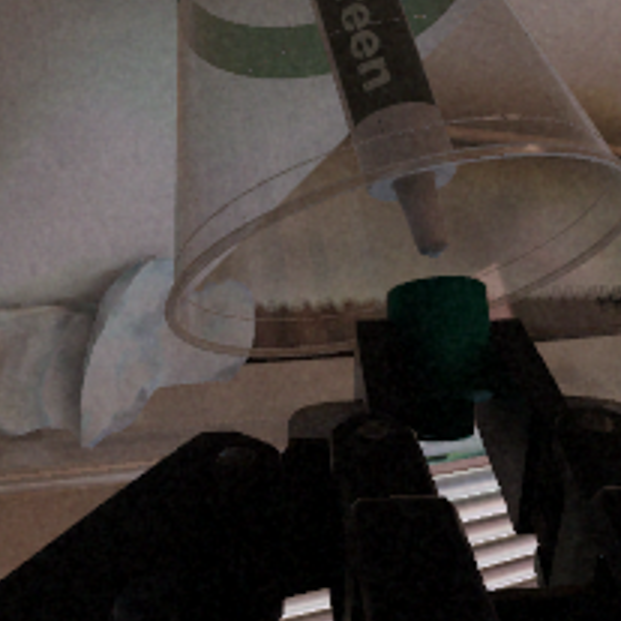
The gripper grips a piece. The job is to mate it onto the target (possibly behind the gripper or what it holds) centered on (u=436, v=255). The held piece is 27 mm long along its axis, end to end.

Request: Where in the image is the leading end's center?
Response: (435, 288)
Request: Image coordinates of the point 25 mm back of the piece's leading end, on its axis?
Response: (443, 426)
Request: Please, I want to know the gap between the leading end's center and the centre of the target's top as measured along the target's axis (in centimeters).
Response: 0.6 cm
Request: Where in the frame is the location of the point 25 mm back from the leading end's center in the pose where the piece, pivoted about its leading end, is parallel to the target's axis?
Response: (473, 421)
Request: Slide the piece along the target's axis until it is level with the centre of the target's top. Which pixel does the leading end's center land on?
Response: (426, 257)
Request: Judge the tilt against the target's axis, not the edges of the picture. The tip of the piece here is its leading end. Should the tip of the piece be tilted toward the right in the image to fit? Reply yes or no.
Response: no
